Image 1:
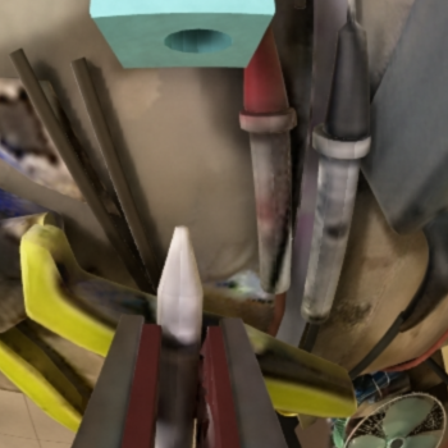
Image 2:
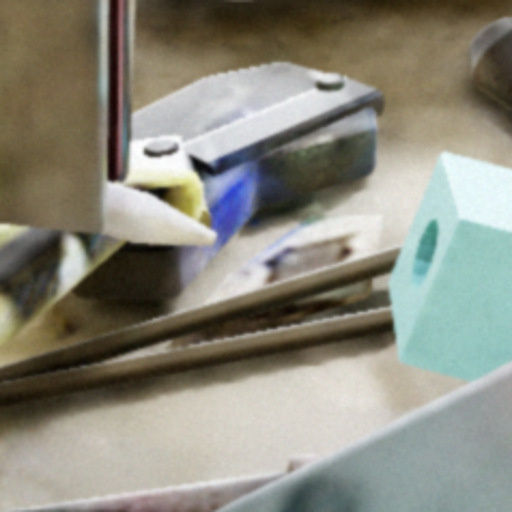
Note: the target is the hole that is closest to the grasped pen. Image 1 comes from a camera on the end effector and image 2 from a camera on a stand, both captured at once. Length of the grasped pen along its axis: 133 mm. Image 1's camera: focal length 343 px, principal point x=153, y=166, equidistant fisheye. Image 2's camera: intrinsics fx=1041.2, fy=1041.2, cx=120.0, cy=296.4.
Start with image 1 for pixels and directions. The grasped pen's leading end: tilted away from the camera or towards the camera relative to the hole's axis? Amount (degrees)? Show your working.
Leading end at x=181, y=225
30 mm back along its center line: x=176, y=389
If it were straight, that would be at x=177, y=387
The difference has a component of 2.4 px towards the camera
At about 3.07 px/mm, that's 2.4 / 3.07 = 0.8 mm
Its tail end leans asin(0.8 / 30) = 2° that way, so its leading end points away from the camera
=> away, 2°

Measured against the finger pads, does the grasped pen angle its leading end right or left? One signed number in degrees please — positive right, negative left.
-2

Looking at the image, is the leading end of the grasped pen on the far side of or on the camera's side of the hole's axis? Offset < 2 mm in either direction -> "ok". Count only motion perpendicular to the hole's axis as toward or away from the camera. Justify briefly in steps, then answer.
Image 1: leading end at x=181, y=225, hole at x=198, y=42
Image 2: leading end at x=215, y=240, hole at x=424, y=253
Let g be the gap along the axis, d the offset away from image 1's camera, and s the offset to the right in image 1
s ≈ -2.6 mm
In image 1 it looks 27.5 mm out along the axis: 0.93 g + 0.37 d + 0.01 s = 27.5
In image 2 it looks 5.6 mm across the axis (down is positive): 0.92 d + 0.4 s = 5.6
Solving: g = 26.7 mm, d = 7.2 mm
=> far side

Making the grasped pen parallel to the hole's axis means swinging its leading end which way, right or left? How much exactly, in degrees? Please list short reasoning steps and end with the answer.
Leading end at x=181, y=225
30 mm back along its center line: x=176, y=389
If it were straight, that would be at x=177, y=387
The difference has a component of 0.6 px left
At about 5.64 px/mm, that's 0.6 / 5.64 = 0.1 mm
Its tail end leans asin(0.1 / 30) = 0° that way
=> 0°
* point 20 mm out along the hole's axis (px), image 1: x=200, y=184
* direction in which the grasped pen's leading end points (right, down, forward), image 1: [0.01, -1.00, 0.05]
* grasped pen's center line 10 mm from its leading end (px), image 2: x=146, y=219
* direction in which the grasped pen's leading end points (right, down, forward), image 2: [0.96, 0.28, -0.02]
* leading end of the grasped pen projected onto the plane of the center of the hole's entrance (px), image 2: x=404, y=290
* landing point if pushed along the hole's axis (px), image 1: x=181, y=58

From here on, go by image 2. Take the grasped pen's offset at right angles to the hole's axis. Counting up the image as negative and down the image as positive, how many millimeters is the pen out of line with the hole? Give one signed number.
+5.5 mm

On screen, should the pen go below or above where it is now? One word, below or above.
above
